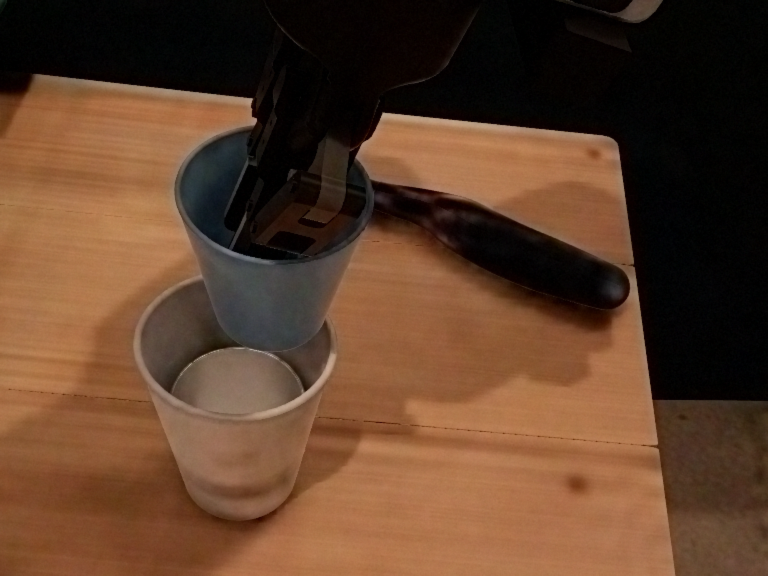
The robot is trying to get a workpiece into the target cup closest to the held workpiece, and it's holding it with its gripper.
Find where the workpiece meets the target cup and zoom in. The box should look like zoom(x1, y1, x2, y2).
zoom(0, 50, 460, 510)
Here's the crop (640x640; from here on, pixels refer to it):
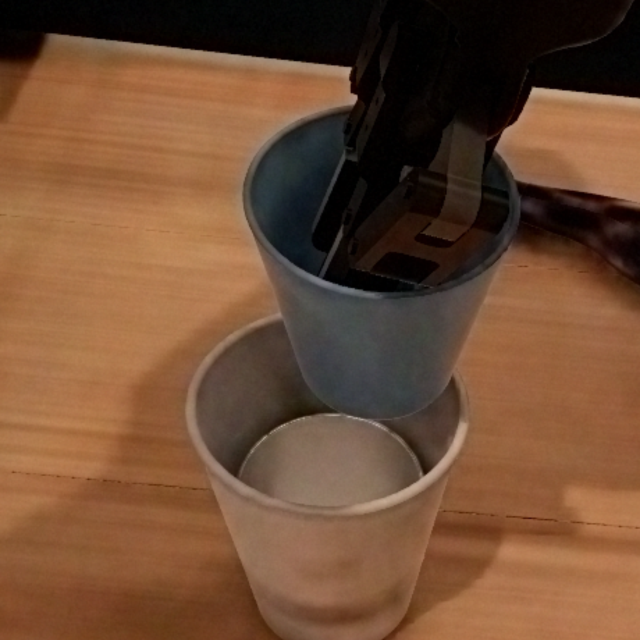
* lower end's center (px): (376, 363)
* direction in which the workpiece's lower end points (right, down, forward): [-0.10, 0.65, 0.75]
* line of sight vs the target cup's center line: 41°

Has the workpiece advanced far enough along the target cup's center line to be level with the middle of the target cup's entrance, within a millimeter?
no
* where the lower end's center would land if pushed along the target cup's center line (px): (376, 375)

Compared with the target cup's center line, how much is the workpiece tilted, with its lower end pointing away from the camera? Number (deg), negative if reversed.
3

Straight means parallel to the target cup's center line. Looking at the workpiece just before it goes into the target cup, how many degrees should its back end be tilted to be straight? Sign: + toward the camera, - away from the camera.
-3°

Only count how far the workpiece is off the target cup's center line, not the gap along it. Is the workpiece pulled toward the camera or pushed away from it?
pushed

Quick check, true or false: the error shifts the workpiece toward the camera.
False
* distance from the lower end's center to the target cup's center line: 20.4 mm
